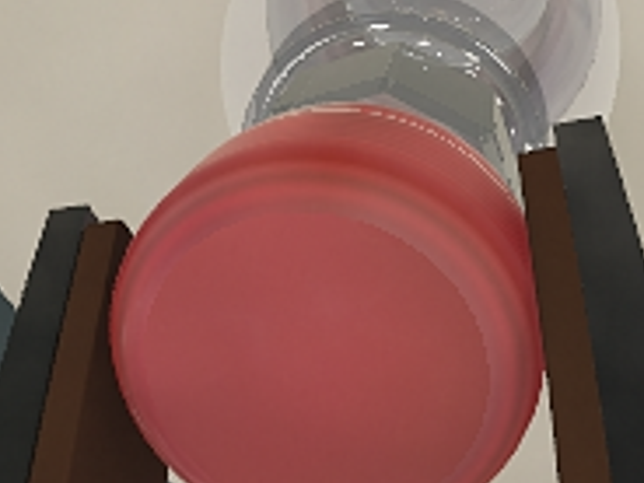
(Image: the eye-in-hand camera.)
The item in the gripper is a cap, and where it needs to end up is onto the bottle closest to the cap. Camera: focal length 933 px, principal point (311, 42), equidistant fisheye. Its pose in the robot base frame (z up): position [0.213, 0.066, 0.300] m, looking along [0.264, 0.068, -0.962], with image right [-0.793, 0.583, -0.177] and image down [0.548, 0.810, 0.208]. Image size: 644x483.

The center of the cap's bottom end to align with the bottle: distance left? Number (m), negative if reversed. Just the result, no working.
-0.0004
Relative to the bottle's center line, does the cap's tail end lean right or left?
Left
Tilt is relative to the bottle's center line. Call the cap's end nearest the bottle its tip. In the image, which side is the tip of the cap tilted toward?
Right
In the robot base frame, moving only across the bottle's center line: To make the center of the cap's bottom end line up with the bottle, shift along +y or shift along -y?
-y
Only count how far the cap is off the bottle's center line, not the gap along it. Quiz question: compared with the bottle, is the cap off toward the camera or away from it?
Away from it
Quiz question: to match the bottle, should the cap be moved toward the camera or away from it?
Toward it
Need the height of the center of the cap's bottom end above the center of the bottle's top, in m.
0.0036 m
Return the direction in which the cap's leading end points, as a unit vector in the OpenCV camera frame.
[0.19, -0.12, 0.97]
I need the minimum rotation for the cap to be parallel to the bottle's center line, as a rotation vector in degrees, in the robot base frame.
[-5, 2, 0]
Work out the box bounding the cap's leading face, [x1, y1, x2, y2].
[175, 101, 538, 440]
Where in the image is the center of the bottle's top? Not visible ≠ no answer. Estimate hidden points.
(374, 225)
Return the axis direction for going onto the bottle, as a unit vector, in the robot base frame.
[0.00, 0.00, -1.00]
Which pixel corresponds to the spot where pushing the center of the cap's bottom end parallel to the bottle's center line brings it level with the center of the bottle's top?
(357, 264)
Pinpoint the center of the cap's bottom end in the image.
(351, 282)
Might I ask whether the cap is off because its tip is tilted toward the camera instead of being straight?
No
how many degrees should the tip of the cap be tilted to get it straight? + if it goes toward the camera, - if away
+4.8°
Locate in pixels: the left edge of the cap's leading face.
(179, 226)
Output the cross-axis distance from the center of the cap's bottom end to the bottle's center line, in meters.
0.0042 m
